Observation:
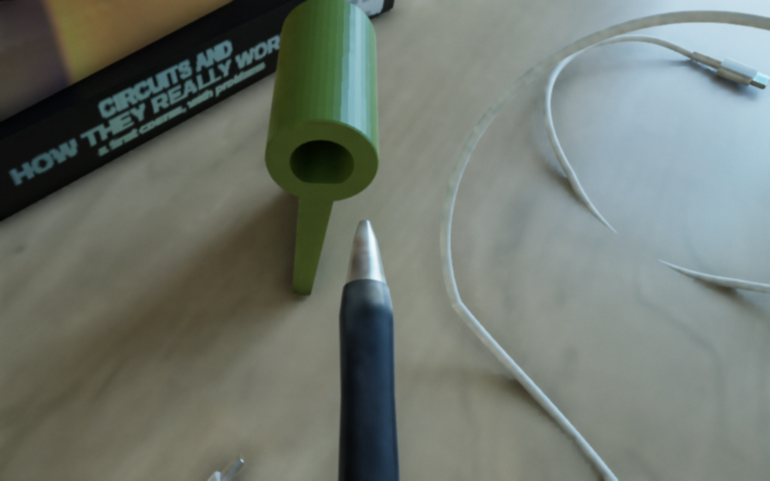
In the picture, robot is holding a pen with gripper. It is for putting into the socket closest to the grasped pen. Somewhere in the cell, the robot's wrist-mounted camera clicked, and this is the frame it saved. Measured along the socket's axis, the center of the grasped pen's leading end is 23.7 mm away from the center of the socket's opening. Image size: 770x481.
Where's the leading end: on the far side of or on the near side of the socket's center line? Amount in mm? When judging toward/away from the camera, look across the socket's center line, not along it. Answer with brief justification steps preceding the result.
Leading end at (364, 223), socket at (322, 164)
Gap along the axis ≈ 23.7 mm
Pushed straight in, it lands at (364, 147)
Its miss has a component of 18.6 px to the near side
Scale that way ≈ 3.03 px/mm
Offset = 18.6 / 3.03 = 6.1 mm
Final answer: 6.1 mm to the near side

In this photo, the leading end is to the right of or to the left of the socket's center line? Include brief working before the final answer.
Leading end at (364, 223), socket at (322, 164)
Gap along the axis ≈ 23.7 mm
Pushed straight in, it lands at (364, 147)
Its miss has a component of 41.9 px right
Scale that way ≈ 4.17 px/mm
Offset = 41.9 / 4.17 = 10.0 mm
Final answer: right

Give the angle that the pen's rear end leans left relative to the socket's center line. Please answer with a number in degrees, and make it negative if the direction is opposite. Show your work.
Leading end at (364, 223)
30 mm back along its center line: (364, 355)
If it were straight, that would be at (365, 347)
The difference has a component of 0.1 px left
At about 5.34 px/mm, that's 0.1 / 5.34 = 0.0 mm
Its rear end leans asin(0.0 / 30) = 0° that way
Final answer: 0

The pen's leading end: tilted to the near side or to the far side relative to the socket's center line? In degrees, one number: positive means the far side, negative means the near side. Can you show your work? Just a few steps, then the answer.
If it were straight, the pen would be seen about 50° from end-on
It's seen about 56° from end-on
Its rear end leans 56 - 50 = 6° to the far side, so its leading end points to the near side
Final answer: -6

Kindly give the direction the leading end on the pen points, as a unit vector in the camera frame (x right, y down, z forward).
[-0.01, -0.85, 0.53]

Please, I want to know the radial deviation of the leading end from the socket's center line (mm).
11.8
